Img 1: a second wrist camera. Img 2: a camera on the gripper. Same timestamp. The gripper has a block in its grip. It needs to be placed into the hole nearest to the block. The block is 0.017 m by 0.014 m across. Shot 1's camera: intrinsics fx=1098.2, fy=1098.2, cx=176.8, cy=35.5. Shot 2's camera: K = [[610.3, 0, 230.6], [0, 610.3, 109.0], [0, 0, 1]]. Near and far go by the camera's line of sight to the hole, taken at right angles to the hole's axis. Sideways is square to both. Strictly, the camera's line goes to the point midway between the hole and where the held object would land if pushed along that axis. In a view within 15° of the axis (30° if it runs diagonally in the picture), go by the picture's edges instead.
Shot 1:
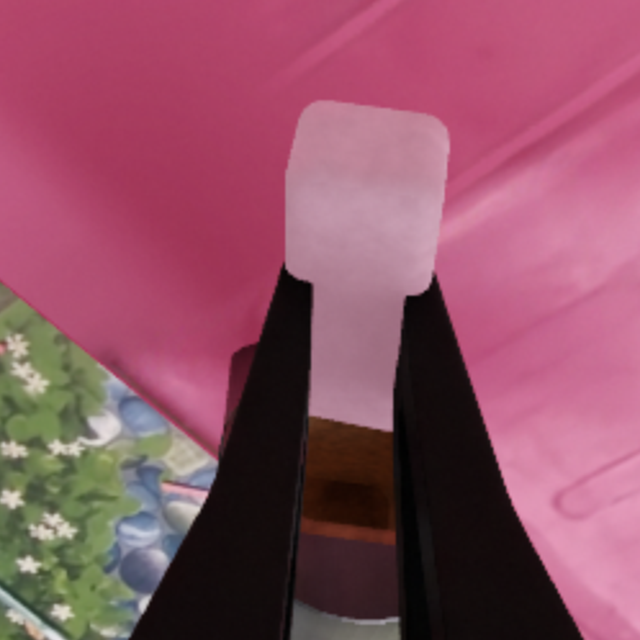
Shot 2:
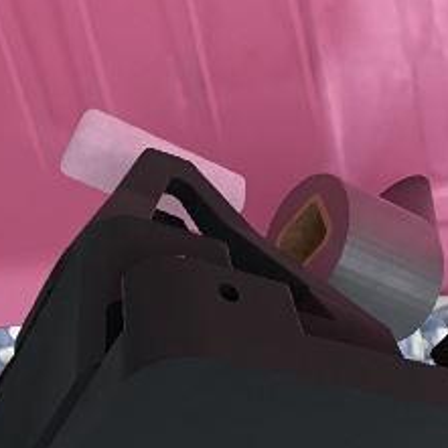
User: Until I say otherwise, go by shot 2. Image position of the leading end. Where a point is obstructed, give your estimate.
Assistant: (234, 209)
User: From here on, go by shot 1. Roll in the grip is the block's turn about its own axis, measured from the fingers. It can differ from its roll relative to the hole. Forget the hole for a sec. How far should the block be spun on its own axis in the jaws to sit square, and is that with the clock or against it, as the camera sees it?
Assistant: 7.4 degrees against the clock
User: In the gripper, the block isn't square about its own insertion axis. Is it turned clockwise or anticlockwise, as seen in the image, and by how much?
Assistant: clockwise, 7.4°
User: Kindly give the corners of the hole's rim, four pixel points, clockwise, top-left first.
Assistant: (295, 411), (417, 426), (418, 534), (289, 517)
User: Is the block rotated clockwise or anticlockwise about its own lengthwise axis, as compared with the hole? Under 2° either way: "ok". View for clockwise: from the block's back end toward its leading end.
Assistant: clockwise
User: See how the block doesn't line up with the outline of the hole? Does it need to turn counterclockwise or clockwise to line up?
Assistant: counterclockwise
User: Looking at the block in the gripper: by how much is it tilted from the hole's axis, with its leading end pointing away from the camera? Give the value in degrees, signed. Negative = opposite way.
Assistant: -6.5
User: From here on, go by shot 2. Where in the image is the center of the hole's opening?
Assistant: (302, 237)
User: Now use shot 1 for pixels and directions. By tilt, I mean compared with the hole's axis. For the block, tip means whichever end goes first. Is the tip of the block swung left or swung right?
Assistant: It's swung right.
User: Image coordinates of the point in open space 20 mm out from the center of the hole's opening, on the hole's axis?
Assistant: (372, 422)
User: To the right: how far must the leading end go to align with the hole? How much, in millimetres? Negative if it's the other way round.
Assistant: 4.4
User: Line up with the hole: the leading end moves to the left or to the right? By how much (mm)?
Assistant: right, 4.4 mm
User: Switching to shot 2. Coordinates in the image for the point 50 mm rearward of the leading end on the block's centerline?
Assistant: (72, 137)
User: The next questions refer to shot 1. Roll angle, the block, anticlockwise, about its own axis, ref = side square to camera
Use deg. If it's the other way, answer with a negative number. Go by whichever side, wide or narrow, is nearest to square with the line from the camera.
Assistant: -3.9
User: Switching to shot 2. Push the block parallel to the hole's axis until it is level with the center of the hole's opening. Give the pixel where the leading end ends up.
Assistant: (292, 234)
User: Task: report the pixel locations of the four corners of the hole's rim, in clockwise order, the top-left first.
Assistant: (315, 198), (328, 235), (288, 278), (278, 240)
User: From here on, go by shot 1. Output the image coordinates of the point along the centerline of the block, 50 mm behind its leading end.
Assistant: (369, 141)
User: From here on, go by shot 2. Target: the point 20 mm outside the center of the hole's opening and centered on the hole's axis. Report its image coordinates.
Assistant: (246, 213)
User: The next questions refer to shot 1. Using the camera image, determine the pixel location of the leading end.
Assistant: (350, 384)
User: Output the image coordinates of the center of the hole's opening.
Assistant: (355, 470)
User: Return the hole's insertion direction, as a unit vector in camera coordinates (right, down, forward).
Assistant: [0.00, 0.63, 0.77]
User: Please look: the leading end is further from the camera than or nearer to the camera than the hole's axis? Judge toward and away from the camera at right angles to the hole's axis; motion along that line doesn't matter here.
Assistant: further
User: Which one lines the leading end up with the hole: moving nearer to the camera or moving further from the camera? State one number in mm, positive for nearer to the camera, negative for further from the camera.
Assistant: 3.3
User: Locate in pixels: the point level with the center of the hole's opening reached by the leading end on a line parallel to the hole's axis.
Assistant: (334, 438)
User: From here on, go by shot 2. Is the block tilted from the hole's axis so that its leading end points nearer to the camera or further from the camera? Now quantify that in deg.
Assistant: nearer, 9.2°
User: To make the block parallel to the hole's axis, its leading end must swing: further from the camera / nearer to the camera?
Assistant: further
